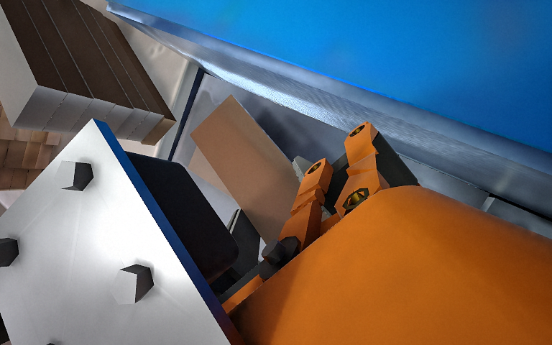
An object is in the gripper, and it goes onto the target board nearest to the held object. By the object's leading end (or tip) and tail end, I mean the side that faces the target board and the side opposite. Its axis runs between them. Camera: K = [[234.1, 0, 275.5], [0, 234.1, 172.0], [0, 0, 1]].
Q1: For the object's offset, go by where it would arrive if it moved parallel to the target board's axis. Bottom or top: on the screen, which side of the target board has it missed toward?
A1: bottom
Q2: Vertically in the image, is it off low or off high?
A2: Low
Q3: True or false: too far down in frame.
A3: True
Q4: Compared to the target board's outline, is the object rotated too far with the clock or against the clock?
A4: with
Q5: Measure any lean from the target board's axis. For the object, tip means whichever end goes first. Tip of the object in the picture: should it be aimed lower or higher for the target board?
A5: higher
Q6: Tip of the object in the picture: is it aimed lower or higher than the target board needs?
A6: lower
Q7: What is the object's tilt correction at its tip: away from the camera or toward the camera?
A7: The tip needs 6° toward the camera.
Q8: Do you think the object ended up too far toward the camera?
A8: Yes
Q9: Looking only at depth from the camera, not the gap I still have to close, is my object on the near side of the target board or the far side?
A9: It's on the near side.
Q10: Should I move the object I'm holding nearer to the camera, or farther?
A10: I should move it farther.
